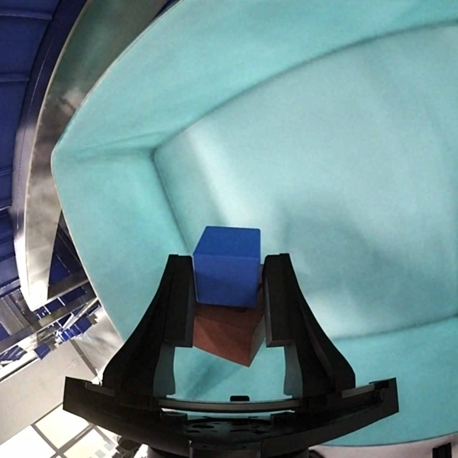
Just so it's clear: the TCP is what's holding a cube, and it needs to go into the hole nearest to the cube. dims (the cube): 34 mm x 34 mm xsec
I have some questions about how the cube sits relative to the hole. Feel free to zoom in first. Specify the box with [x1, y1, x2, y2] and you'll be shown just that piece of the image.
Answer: [140, 240, 290, 390]
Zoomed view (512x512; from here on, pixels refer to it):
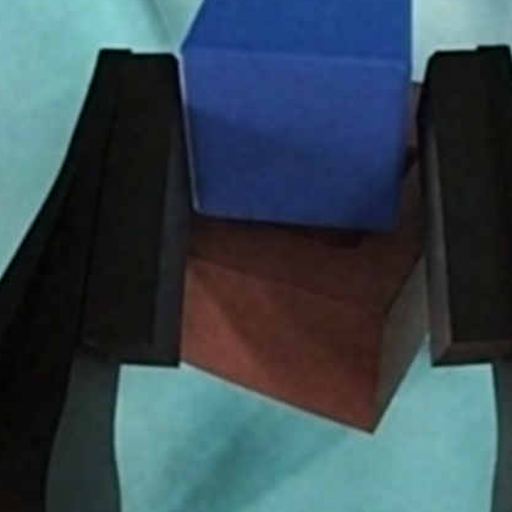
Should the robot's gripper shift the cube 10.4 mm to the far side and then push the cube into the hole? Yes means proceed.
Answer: No. Swing the cube's tail end 7.7° to the far side, pivoting on its leading end. Turn it 19.5° clockwise, as seen from its tail end. Then make that move, and push it straight in.
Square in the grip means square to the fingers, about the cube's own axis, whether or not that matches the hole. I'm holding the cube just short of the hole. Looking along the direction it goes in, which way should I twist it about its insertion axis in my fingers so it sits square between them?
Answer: Counterclockwise
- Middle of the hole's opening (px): (305, 172)
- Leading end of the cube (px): (306, 161)
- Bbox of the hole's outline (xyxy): [174, 110, 424, 251]
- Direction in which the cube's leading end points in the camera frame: [0.00, 0.90, 0.44]
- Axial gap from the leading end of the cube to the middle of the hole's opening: 9.4 mm
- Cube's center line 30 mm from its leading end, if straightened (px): (306, 8)
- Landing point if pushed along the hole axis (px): (305, 202)
